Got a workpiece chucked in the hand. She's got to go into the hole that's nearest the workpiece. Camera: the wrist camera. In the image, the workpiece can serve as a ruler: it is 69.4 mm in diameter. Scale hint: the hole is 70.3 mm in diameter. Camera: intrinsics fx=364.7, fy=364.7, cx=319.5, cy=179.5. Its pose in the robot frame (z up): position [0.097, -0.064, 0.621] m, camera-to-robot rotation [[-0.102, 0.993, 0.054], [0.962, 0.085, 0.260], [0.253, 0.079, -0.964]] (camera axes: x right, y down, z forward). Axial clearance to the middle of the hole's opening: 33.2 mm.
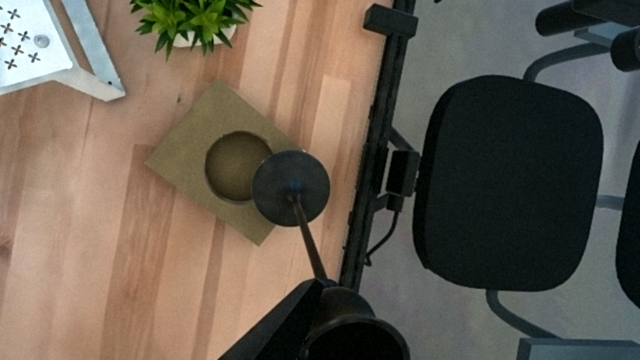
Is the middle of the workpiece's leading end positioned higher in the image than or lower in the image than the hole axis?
lower

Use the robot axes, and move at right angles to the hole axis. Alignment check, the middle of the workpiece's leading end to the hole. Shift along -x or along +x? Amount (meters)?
-x, 0.0125 m

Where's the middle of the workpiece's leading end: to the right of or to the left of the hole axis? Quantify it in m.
right, 0.0405 m

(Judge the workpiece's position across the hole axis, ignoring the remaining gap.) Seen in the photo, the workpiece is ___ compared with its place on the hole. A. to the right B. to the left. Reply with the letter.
A

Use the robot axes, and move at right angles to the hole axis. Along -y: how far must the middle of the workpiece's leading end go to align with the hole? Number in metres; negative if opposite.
+0.0420

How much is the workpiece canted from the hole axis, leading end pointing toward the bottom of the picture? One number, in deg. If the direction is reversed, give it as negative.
-7

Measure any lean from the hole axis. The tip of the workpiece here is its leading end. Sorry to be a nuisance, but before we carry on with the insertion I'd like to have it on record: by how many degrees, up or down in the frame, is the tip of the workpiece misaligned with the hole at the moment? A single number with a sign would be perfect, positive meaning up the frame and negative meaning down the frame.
+7°

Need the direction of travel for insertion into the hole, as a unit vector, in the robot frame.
[0.00, 0.00, -1.00]

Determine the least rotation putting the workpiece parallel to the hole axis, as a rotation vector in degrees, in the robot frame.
[-5, -7, 0]
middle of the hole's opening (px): (242, 168)
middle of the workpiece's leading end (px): (291, 188)
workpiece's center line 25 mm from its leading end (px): (293, 195)
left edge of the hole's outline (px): (203, 168)
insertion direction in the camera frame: [-0.25, -0.08, 0.96]
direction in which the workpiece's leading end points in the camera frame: [-0.15, -0.19, 0.97]
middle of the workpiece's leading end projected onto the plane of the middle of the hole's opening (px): (285, 185)
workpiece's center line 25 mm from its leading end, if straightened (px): (296, 191)
